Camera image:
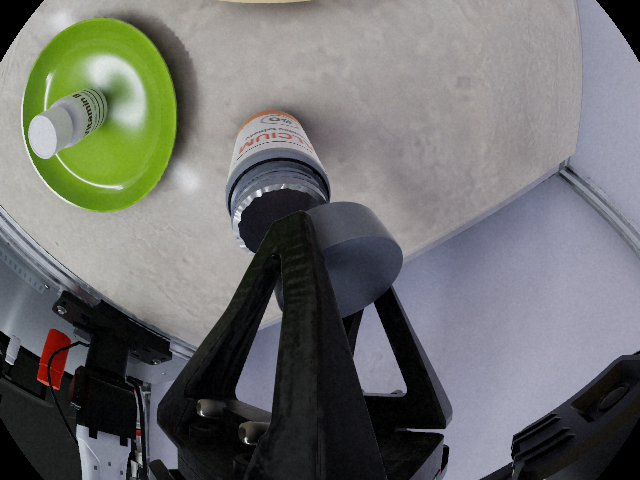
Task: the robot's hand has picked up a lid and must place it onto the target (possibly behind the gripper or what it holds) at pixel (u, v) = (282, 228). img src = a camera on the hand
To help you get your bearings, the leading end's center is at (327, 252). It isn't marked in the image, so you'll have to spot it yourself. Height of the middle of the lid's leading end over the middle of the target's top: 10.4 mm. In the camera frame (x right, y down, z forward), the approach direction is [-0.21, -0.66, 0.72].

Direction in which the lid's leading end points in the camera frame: [-0.33, -0.66, 0.68]
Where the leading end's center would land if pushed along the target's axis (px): (321, 236)
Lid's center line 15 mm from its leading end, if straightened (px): (337, 281)
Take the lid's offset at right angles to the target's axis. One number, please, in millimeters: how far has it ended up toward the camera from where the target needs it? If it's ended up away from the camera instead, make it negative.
-10 mm
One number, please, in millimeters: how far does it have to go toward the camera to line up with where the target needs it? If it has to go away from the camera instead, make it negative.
+10 mm
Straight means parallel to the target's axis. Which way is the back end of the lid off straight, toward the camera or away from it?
Away from the camera, by 3°.
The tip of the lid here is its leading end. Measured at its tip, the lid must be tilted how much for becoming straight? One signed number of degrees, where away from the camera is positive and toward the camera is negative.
+3°
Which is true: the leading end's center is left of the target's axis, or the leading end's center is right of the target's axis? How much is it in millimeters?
Right, 15 mm
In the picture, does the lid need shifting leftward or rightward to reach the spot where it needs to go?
It needs shifting leftward.
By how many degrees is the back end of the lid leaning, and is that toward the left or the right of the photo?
7°, toward the right.
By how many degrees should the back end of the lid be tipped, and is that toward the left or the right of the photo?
7°, toward the left.
